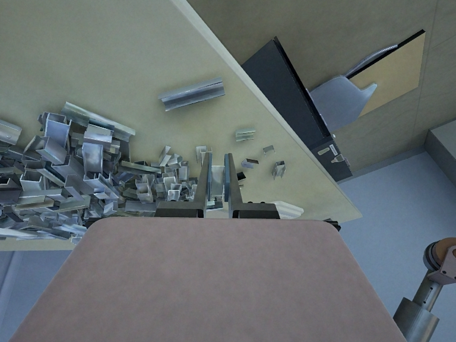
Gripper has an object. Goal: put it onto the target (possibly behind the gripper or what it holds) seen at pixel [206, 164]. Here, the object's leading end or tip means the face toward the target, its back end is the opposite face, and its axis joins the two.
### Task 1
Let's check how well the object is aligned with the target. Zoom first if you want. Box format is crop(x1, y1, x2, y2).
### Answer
crop(150, 90, 280, 220)
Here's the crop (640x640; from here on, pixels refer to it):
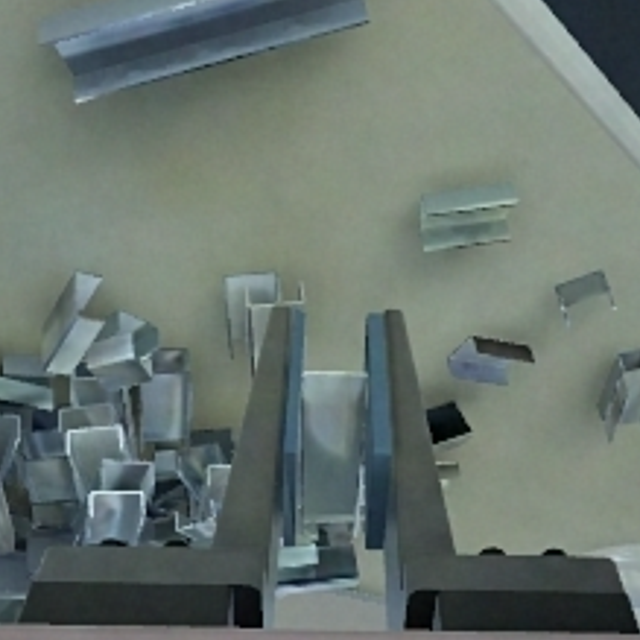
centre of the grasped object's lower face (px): [332, 449]
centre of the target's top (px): [276, 364]
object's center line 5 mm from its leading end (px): [331, 470]
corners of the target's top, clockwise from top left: [246, 308], [306, 302], [301, 411], [252, 417]
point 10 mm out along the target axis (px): [282, 401]
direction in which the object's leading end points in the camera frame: [-0.01, -0.80, 0.60]
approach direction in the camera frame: [-0.18, -0.86, 0.48]
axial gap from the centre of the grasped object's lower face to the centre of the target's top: 34 mm
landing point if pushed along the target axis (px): [308, 310]

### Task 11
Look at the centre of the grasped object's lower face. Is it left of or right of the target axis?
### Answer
right

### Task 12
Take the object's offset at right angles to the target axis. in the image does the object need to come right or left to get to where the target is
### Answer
left

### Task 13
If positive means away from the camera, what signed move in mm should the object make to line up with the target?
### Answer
+21 mm

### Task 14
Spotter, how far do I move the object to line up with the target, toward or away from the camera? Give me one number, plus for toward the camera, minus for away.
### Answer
-21 mm

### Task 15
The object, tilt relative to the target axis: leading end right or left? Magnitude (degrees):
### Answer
right, 9°

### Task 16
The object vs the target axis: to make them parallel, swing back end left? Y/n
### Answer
no

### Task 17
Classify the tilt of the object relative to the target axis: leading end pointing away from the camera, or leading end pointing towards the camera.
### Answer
away

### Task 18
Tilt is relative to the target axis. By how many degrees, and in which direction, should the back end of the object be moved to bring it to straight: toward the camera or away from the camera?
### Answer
8°, away from the camera
